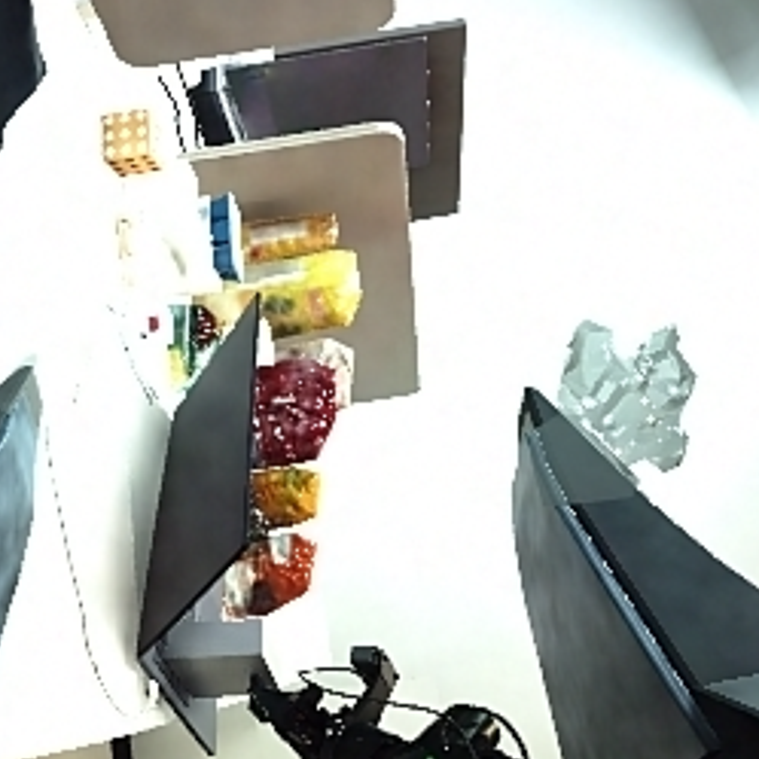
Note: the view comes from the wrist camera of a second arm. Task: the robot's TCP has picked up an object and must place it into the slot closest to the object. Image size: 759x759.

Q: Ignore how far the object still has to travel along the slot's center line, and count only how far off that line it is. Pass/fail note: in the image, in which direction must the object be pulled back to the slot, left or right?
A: Left

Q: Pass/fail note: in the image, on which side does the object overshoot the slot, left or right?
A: Right
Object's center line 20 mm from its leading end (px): [260, 699]
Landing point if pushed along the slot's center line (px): [261, 680]

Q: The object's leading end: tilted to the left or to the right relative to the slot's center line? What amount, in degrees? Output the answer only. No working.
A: Right, 4 deg

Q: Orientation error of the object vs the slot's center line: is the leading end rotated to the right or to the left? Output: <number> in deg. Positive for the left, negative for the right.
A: -4

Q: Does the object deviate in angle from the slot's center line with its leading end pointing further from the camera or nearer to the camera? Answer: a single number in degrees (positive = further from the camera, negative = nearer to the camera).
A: -1
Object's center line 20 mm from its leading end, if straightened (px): [261, 699]

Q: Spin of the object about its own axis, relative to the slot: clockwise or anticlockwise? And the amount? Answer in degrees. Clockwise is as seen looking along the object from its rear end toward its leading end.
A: Unclear from this view: somewhere between 18 deg clockwise and 19 deg anticlockwise. A closer look or another angle would help.

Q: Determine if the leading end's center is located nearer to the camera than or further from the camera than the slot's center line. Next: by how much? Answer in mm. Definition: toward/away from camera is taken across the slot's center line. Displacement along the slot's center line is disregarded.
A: Hard to tell from this view: probably between 8 mm nearer and 21 mm further. A closer look or another angle would help.
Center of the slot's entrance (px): [251, 676]
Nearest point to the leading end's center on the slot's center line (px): [251, 679]
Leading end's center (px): [261, 682]
